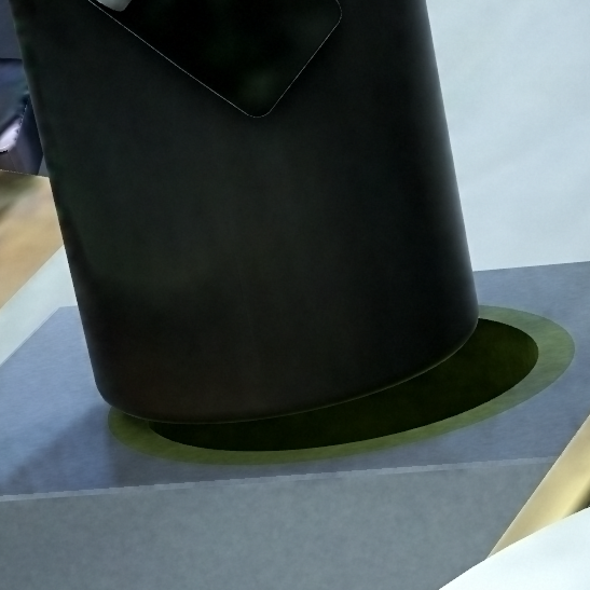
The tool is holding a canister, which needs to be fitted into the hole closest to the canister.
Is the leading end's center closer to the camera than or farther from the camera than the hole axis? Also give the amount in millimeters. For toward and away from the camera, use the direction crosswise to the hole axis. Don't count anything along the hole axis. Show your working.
Leading end at [290, 359], hole at [340, 379]
Gap along the axis ≈ 3.4 mm
Pushed straight in, it lands at [293, 378]
Its miss has a component of 9.1 px farther from the camera
Scale that way ≈ 1.85 px/mm
Offset = 9.1 / 1.85 = 4.9 mm
So: farther, 4.9 mm
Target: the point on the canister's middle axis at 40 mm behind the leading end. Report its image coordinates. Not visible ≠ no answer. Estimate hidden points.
[242, 126]
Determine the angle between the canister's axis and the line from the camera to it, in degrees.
73 deg
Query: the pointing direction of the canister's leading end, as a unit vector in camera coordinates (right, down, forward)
[0.18, 0.94, 0.30]
